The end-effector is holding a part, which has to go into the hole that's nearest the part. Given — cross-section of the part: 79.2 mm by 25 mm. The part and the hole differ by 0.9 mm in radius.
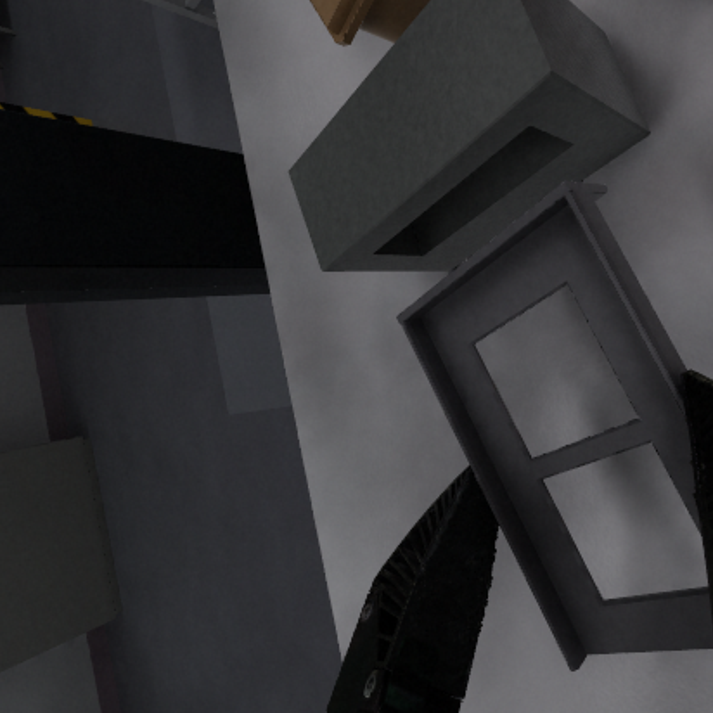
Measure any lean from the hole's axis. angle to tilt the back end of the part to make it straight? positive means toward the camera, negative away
+2°
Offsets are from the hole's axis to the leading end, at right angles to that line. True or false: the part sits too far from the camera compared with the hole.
False
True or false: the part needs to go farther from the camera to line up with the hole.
True
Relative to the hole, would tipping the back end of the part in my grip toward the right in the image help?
No
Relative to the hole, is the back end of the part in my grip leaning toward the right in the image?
Yes
